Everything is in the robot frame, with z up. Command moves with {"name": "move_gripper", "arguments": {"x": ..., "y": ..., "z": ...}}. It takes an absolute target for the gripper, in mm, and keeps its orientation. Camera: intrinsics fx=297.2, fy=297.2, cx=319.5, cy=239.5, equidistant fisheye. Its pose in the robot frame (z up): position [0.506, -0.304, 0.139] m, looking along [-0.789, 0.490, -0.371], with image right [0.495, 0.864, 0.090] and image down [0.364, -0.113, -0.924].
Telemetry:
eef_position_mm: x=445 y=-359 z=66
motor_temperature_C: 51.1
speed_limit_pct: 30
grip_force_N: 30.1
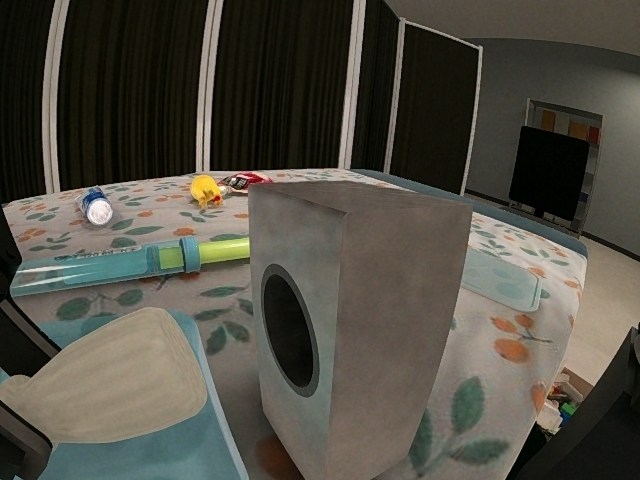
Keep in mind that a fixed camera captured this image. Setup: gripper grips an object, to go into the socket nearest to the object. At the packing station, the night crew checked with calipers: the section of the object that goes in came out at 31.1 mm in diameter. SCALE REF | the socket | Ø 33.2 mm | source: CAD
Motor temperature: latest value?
51.1 C

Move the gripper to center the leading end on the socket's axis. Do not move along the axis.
{"name": "move_gripper", "arguments": {"x": 445, "y": -359, "z": 66}}

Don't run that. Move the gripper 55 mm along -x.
{"name": "move_gripper", "arguments": {"x": 390, "y": -359, "z": 66}}
